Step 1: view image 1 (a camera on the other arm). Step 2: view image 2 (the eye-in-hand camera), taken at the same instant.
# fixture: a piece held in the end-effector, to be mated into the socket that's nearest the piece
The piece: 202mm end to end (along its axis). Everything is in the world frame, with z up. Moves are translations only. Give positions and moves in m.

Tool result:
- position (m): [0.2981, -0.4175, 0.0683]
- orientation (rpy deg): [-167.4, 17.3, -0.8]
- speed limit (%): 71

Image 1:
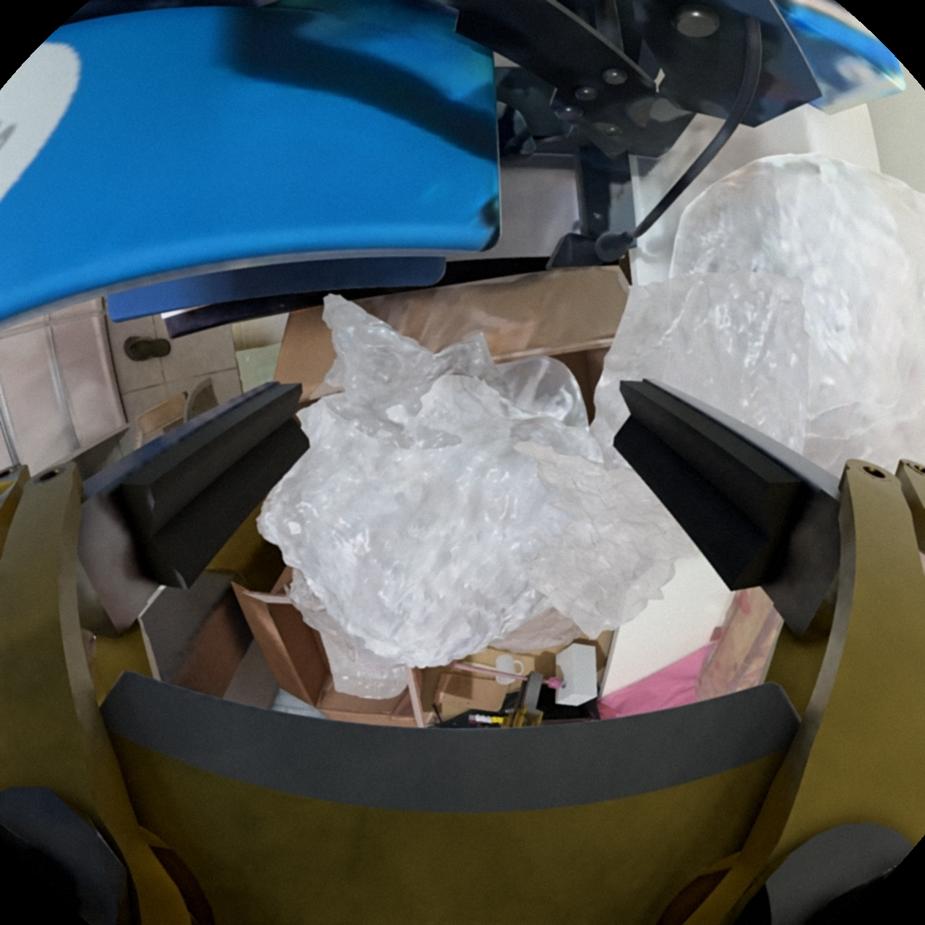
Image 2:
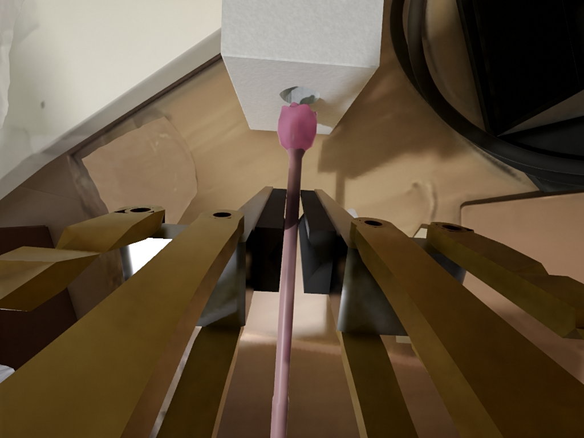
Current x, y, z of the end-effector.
[0.2981, -0.4175, 0.0683]
